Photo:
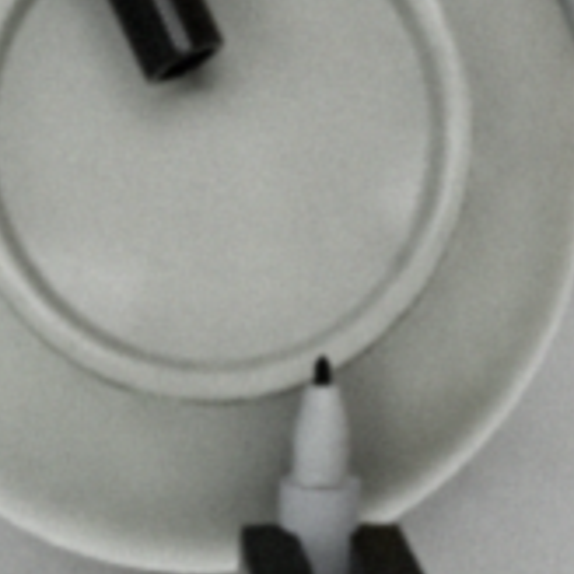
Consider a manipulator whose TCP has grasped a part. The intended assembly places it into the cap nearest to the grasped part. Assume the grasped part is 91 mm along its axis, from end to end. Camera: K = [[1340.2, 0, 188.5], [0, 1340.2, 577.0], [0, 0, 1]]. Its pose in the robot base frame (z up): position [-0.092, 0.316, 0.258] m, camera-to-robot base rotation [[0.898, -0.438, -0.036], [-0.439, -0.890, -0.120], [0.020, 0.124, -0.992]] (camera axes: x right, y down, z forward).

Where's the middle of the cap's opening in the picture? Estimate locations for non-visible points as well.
[186, 64]

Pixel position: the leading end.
[322, 352]

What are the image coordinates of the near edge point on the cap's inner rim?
[183, 57]

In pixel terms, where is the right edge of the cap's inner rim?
[215, 48]

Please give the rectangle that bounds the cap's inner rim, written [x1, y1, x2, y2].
[157, 47, 215, 80]

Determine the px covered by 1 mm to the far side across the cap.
1.8

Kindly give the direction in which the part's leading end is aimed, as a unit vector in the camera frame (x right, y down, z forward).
[0.00, -0.96, -0.29]

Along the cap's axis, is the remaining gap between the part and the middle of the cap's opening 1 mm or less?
No

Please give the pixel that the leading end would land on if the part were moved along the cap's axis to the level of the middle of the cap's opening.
[191, 70]

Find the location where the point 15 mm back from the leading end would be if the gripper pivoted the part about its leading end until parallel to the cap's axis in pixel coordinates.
[374, 463]

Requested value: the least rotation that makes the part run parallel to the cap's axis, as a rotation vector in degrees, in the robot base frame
[-10, 0, 25]

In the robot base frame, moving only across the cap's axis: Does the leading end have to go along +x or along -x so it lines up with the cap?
-x

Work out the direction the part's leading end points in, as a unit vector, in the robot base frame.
[0.43, 0.89, 0.17]

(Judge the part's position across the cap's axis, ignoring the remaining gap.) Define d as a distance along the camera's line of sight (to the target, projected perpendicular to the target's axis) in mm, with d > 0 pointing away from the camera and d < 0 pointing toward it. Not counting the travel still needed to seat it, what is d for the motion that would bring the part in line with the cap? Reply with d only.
-4
